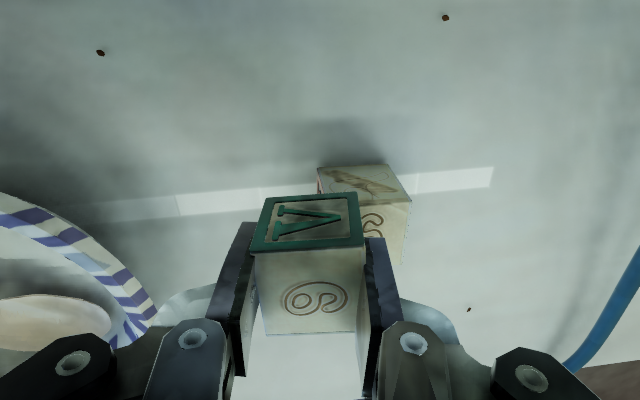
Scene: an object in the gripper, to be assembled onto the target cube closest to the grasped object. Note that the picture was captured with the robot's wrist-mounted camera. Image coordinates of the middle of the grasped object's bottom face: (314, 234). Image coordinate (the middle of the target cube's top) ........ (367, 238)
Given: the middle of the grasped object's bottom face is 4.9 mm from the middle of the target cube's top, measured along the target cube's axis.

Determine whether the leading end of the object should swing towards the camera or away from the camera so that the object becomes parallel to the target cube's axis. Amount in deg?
8 degrees towards
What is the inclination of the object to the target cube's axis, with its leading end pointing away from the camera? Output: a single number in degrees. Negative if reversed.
8
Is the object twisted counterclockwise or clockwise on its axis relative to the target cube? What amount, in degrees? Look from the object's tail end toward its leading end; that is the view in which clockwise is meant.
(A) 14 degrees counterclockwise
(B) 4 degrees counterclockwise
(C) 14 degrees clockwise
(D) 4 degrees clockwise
B
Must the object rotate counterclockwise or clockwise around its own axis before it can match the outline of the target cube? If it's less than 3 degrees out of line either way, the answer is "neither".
Clockwise
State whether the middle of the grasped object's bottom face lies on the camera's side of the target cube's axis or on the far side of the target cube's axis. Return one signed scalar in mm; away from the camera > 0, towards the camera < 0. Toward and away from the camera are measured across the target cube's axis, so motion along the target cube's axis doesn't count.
-12
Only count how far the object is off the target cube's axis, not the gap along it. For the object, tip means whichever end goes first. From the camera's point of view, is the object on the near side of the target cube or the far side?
The near side.
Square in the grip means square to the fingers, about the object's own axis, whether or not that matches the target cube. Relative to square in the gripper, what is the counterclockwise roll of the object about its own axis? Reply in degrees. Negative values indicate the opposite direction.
6
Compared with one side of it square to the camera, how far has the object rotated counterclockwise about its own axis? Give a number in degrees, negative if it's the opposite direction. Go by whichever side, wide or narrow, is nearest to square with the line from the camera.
9
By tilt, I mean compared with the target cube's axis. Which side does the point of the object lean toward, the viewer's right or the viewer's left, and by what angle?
The viewer's right, 7°
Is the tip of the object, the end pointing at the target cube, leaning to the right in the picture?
Yes
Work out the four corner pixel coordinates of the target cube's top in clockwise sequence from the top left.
(327, 206), (413, 200), (402, 265), (325, 272)
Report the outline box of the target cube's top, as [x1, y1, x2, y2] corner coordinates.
[325, 200, 413, 272]
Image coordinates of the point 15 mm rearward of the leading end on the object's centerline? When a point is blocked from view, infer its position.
(312, 260)
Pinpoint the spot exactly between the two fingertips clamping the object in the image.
(314, 252)
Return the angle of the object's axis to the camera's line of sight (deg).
33
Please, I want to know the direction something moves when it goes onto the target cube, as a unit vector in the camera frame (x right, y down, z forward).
[-0.12, -0.54, 0.83]
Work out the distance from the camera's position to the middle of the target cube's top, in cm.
13.9 cm
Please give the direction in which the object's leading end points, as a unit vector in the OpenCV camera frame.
[0.03, -0.46, 0.89]
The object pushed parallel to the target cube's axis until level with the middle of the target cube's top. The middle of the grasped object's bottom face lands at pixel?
(313, 225)
